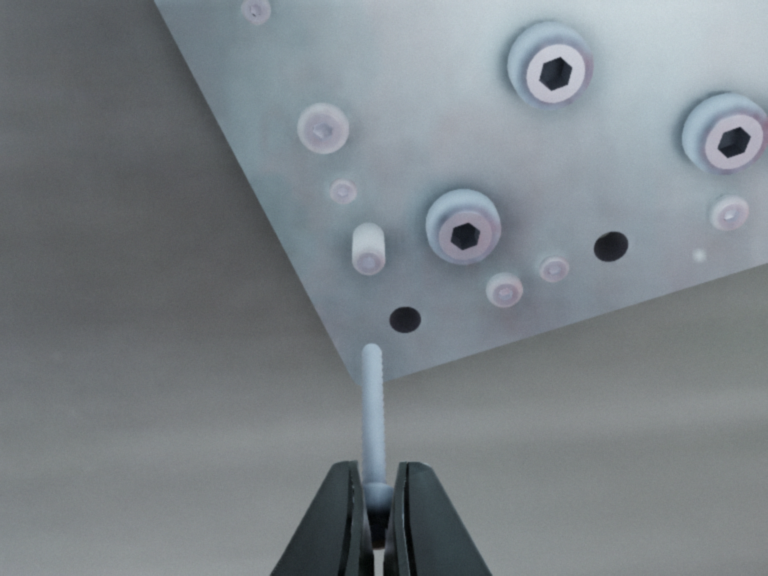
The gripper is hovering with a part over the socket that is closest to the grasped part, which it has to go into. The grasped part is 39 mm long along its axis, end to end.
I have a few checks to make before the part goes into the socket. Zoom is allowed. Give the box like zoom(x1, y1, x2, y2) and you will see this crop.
zoom(190, 190, 500, 500)
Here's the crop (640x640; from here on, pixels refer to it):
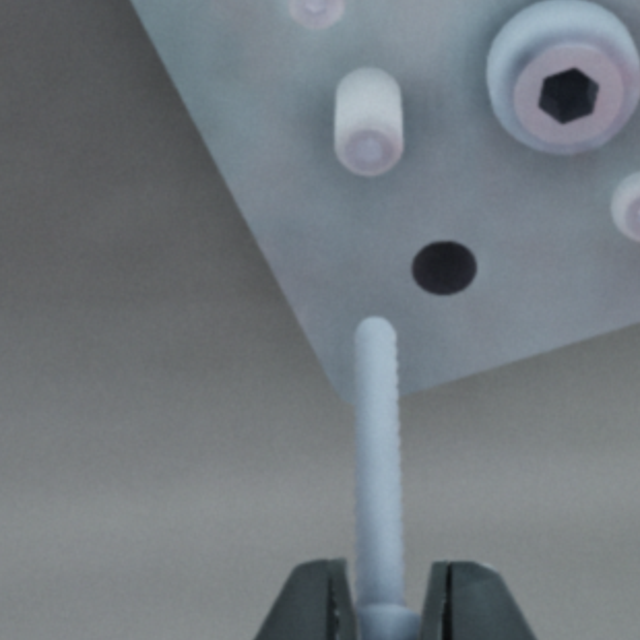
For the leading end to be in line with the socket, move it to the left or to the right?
Right
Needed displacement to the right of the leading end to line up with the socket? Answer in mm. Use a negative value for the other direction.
+6.3
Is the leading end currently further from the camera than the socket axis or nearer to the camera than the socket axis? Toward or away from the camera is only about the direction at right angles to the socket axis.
Nearer
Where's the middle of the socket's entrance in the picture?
(444, 268)
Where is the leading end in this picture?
(374, 331)
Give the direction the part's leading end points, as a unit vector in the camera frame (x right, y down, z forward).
[-0.03, -0.51, 0.86]
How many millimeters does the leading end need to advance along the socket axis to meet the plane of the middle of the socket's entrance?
14.3 mm
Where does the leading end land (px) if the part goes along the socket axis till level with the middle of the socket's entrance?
(373, 237)
